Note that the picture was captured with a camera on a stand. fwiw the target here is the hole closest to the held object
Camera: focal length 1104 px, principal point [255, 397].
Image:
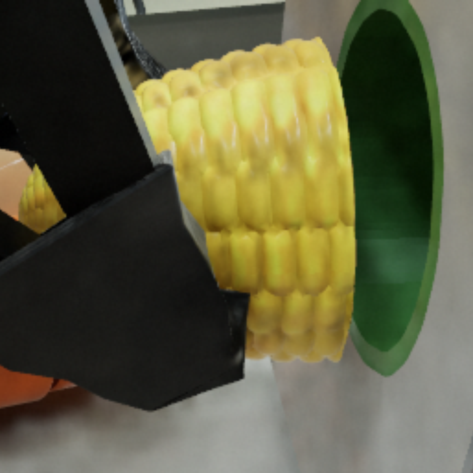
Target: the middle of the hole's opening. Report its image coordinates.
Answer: [375, 181]
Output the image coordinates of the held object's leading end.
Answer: [325, 199]
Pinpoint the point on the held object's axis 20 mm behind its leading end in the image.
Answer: [167, 210]
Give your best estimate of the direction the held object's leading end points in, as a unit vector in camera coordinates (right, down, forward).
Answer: [0.99, -0.09, 0.09]
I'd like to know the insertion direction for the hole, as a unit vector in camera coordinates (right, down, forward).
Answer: [0.98, -0.06, 0.18]
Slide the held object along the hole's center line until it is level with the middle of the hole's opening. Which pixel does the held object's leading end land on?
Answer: [366, 198]
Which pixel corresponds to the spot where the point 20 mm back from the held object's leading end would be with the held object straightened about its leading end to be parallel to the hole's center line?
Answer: [167, 204]
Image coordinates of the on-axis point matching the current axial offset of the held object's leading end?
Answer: [332, 182]
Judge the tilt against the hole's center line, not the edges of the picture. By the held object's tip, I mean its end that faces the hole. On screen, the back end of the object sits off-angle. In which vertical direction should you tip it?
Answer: Up
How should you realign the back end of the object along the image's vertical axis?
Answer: Tilt it up
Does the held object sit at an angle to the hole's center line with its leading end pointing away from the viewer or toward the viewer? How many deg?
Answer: 5 deg toward
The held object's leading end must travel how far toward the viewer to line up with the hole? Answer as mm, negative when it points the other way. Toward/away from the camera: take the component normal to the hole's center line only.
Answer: 3.7
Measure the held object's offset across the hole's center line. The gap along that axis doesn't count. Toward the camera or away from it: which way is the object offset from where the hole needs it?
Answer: Away
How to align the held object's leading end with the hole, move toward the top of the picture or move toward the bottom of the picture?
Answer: Up
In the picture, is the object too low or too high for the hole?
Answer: It's too low in the picture.
